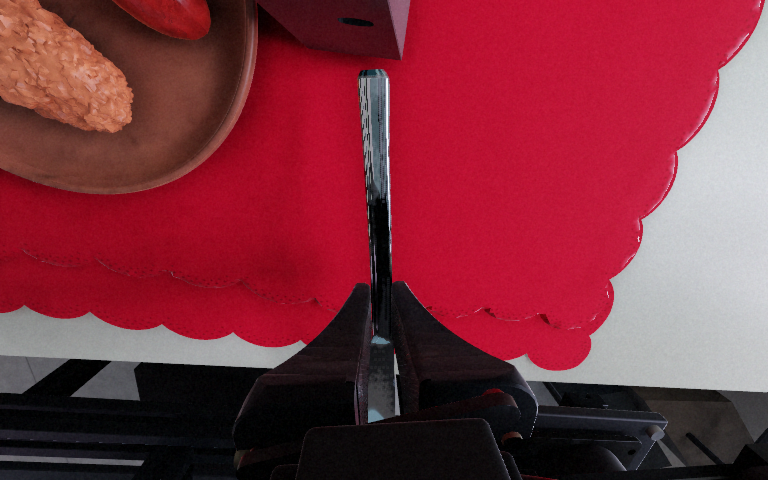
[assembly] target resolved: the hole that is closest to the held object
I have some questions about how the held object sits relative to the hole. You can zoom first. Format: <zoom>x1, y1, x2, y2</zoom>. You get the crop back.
<zoom>280, 0, 470, 190</zoom>
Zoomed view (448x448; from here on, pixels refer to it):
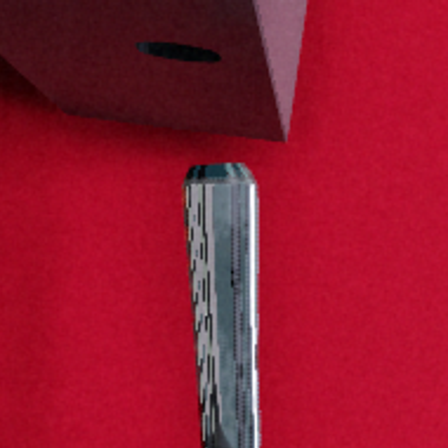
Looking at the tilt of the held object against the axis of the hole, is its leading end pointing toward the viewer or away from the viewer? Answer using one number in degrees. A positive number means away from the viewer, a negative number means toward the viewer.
-3
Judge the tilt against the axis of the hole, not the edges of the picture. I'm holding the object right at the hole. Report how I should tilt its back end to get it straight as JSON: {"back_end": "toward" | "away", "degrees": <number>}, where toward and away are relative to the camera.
{"back_end": "toward", "degrees": 3}
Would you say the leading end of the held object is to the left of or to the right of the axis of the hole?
right
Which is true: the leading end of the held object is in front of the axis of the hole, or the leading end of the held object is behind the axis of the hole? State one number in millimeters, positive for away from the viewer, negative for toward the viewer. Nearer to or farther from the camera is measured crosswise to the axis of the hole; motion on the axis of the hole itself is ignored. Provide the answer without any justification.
-2.3
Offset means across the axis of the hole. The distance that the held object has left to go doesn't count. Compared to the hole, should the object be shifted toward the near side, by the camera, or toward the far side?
Toward the far side, 2.3 mm.
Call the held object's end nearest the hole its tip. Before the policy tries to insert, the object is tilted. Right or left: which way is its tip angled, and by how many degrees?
Left, 10 degrees
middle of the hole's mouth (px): [178, 52]
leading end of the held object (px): [218, 165]
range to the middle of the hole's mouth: 10.9 cm
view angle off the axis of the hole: 71 degrees
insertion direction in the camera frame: [0.14, -0.93, -0.33]
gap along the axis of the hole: 12.5 mm
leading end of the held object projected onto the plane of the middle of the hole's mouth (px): [231, 56]
